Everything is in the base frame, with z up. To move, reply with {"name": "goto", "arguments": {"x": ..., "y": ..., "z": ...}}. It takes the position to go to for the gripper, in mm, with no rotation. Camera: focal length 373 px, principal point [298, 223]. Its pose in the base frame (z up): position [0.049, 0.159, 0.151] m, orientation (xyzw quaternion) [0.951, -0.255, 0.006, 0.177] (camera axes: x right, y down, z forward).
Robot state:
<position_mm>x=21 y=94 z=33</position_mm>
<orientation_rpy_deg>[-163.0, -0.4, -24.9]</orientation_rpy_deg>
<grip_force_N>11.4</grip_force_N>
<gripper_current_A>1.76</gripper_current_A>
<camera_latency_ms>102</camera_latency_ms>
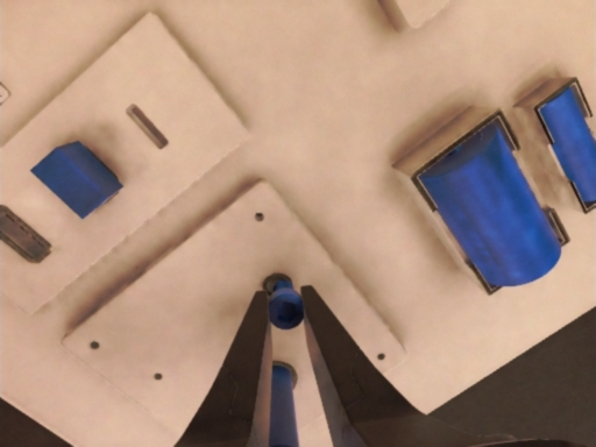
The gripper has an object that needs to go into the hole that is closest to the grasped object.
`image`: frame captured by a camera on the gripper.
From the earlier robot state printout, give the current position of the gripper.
x=21 y=94 z=33

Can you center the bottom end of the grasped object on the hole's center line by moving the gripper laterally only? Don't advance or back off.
{"name": "goto", "arguments": {"x": 19, "y": 95, "z": 33}}

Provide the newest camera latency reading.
102 ms
